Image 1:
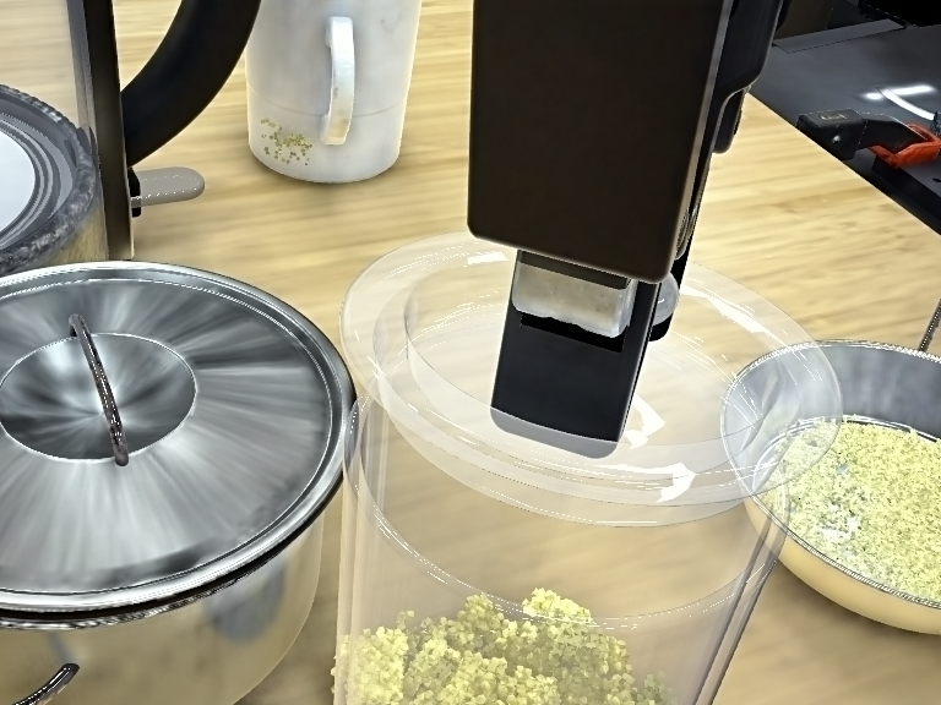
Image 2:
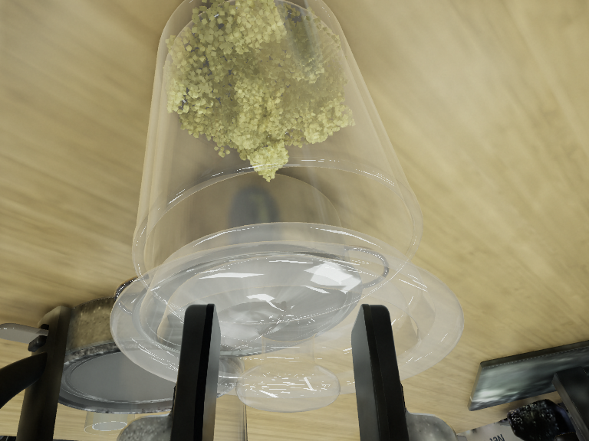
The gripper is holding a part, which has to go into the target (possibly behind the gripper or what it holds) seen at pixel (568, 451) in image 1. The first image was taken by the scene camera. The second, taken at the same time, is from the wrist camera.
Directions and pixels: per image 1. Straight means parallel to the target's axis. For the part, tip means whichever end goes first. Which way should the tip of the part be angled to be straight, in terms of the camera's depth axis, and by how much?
Away from the camera, 7°

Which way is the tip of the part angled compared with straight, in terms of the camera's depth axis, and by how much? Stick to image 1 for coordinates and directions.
Toward the camera, 7°
